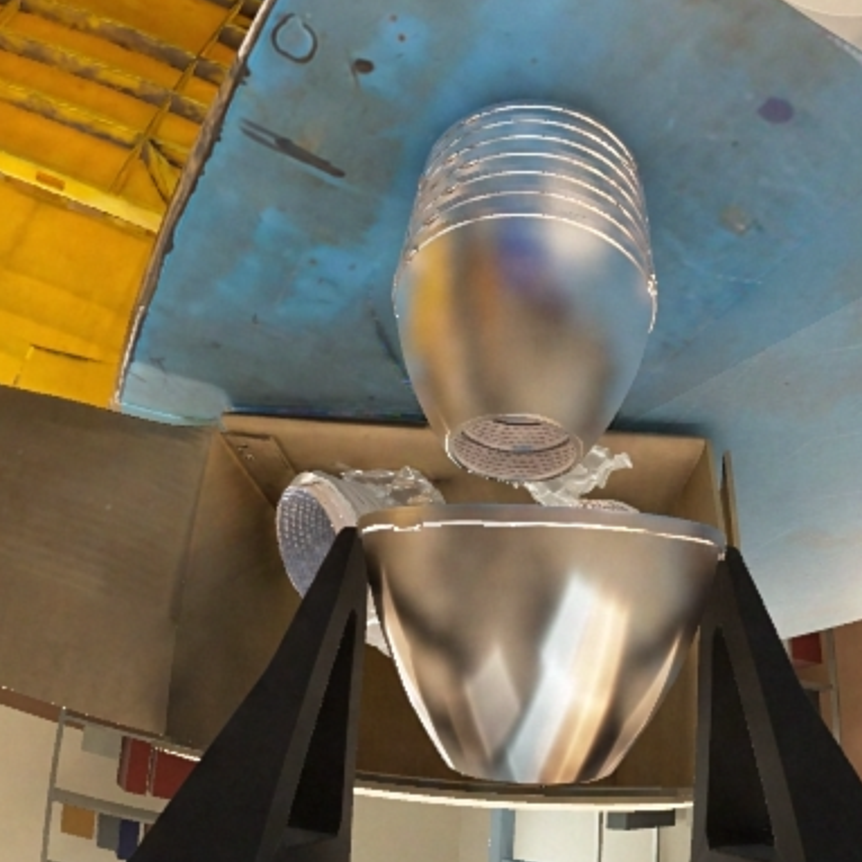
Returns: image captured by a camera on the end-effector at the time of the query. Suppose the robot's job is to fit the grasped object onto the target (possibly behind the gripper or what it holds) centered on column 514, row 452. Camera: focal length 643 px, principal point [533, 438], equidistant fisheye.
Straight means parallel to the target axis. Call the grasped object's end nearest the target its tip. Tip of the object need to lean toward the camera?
No

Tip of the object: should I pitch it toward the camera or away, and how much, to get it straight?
Away, 14°

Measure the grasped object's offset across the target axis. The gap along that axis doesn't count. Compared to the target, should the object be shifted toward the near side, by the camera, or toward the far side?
Toward the far side, 12.2 mm.

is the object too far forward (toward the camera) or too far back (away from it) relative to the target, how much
too far forward, 12.2 mm

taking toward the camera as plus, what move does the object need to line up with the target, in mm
-12.2 mm

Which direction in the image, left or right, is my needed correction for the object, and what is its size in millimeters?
Left, 6.6 mm

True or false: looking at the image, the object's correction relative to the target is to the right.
False

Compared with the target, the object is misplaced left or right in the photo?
Right
